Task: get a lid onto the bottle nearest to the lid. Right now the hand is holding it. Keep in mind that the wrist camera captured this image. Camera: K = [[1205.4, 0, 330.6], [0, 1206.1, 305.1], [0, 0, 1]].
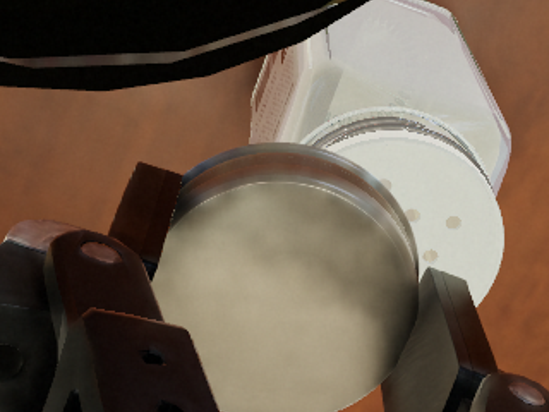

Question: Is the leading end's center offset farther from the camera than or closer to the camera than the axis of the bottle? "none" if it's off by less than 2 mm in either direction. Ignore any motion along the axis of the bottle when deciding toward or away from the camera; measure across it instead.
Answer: Closer

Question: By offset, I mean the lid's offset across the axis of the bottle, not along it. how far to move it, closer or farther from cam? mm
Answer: farther, 4.3 mm

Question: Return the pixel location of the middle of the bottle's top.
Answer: [389, 249]

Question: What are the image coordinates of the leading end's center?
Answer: [279, 272]

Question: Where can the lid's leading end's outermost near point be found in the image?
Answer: [262, 140]

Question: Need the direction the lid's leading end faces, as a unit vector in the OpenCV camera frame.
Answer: [-0.02, -0.47, 0.88]

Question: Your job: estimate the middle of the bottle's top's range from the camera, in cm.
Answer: 20.7 cm

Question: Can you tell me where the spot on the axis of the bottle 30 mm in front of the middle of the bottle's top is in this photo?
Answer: [406, 337]

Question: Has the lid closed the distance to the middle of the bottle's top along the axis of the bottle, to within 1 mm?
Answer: No

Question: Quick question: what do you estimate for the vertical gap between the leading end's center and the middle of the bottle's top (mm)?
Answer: 12.7 mm

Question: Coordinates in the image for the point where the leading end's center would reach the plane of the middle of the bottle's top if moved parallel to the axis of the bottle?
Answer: [278, 238]

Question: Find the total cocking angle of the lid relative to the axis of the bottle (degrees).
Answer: 1°
